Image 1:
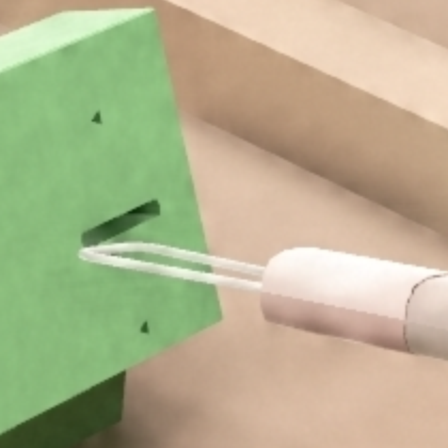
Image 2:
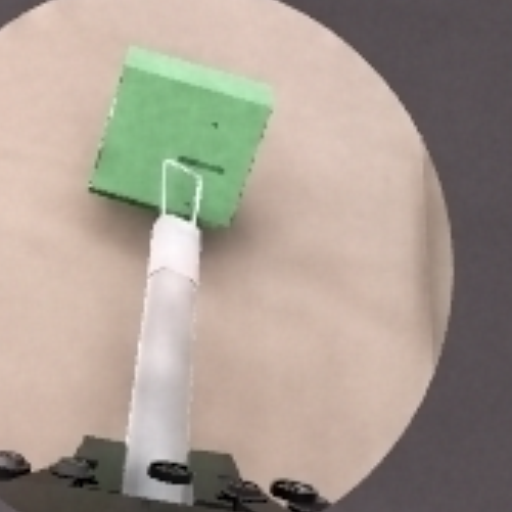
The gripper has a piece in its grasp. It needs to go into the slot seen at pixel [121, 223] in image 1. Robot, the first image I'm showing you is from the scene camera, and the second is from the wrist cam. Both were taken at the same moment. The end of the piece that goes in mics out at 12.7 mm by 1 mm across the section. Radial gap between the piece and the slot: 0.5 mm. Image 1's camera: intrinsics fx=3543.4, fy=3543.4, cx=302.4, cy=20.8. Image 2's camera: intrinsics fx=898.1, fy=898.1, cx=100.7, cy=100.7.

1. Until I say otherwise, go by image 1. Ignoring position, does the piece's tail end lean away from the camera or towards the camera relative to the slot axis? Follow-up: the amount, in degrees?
5° away

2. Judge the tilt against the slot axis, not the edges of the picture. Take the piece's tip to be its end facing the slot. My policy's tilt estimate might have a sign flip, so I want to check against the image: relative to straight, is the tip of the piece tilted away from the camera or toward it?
The tip is tilted toward the camera.

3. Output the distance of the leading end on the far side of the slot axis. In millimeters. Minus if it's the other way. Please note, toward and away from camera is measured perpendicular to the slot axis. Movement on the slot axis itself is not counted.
-4.2

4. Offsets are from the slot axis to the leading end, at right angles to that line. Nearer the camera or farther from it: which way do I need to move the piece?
Farther from it.

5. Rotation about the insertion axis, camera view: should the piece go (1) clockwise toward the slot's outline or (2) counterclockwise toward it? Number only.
2

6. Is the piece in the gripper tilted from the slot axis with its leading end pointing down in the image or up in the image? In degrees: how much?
8° up

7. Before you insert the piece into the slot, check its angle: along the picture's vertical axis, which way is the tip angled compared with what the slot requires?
Up

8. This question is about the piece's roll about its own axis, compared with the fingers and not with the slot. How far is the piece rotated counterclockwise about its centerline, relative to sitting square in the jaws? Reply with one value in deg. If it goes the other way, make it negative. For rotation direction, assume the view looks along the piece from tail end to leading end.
-25

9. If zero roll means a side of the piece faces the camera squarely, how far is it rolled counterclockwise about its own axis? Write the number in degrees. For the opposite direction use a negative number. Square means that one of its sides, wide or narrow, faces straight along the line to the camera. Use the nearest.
12
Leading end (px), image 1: (103, 248)
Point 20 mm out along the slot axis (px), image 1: (245, 225)
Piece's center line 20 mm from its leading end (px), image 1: (235, 276)
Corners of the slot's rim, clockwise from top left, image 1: (79, 234), (158, 197), (161, 214), (83, 251)
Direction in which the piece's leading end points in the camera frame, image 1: [-0.79, -0.12, 0.61]
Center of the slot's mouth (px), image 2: (201, 165)
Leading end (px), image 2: (182, 166)
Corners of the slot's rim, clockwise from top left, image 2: (178, 155), (226, 168), (223, 175), (176, 161)
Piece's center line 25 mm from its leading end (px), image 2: (177, 223)
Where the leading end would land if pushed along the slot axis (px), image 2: (183, 164)
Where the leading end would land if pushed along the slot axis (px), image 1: (95, 248)
